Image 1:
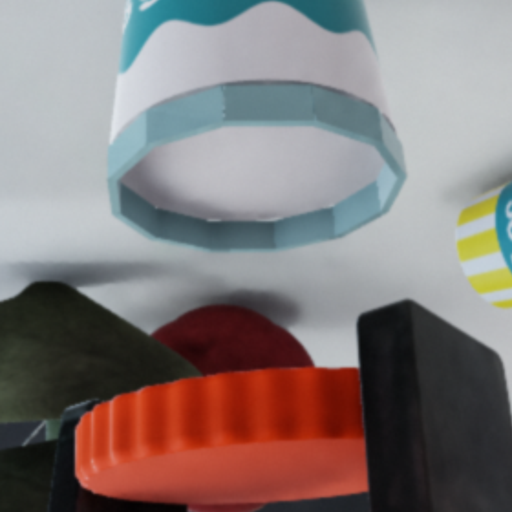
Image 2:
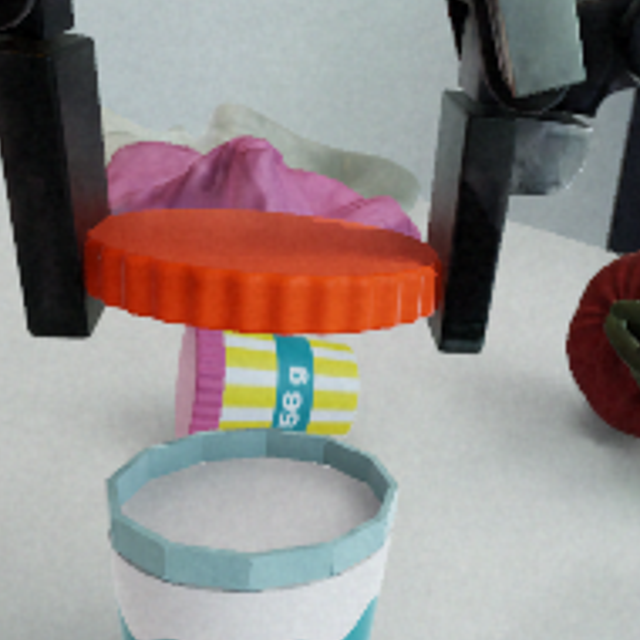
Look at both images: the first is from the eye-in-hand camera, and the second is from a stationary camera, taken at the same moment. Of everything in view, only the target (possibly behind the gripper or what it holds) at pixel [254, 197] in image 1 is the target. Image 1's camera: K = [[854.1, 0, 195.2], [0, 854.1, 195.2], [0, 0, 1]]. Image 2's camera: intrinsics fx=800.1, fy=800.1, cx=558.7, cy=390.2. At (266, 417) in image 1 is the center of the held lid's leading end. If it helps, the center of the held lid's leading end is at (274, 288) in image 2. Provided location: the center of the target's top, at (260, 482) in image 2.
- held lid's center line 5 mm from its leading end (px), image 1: (269, 455)
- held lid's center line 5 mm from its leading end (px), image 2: (275, 256)
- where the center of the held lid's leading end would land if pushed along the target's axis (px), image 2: (265, 480)
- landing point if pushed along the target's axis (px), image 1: (253, 200)

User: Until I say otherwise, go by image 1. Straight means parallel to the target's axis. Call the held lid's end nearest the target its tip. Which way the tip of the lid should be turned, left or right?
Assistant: It should be turned to the right.

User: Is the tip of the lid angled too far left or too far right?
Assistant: Too far left

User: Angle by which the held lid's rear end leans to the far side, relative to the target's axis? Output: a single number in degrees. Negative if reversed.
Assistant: 0

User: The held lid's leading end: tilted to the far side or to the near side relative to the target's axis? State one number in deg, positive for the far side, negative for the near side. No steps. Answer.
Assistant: 0

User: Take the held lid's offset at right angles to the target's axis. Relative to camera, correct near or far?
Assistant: Near

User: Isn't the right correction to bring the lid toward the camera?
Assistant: Yes

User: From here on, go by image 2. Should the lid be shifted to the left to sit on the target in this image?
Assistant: Yes
